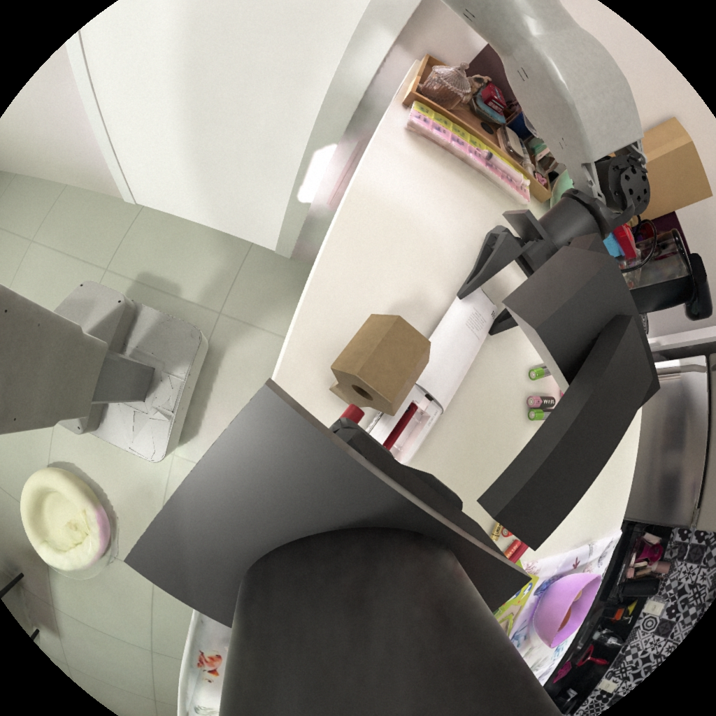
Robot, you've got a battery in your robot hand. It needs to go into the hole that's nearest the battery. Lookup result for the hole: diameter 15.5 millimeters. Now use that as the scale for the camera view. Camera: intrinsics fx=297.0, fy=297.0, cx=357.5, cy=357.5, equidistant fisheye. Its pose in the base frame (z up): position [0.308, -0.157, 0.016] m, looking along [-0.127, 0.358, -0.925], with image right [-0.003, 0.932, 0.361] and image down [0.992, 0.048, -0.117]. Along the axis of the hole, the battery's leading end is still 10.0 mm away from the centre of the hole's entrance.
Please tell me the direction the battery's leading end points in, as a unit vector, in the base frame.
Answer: [-0.78, 0.63, 0.02]
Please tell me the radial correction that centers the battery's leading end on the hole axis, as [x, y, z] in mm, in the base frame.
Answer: [-0.8, -1.0, -6.4]
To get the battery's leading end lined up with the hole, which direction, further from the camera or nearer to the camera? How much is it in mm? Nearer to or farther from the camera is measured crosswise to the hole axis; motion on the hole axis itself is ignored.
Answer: Unclear from this view: probably between 2.0 mm further and 13.0 mm further. I'd look again from closer, or from another side.
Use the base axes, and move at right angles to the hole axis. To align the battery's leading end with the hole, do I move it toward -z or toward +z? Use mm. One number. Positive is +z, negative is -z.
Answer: -6.4
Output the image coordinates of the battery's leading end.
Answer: (358, 408)
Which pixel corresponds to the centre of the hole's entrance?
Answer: (362, 392)
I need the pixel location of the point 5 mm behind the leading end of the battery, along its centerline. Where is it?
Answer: (352, 415)
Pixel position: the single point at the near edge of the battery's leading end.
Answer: (359, 406)
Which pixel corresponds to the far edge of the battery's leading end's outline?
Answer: (357, 409)
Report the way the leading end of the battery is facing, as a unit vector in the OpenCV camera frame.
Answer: [0.60, -0.74, 0.30]
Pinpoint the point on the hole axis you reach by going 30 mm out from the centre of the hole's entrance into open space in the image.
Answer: (332, 434)
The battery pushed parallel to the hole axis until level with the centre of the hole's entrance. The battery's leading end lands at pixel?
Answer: (368, 394)
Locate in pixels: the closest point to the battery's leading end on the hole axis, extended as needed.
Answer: (352, 406)
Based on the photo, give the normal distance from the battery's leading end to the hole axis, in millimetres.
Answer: 6.5
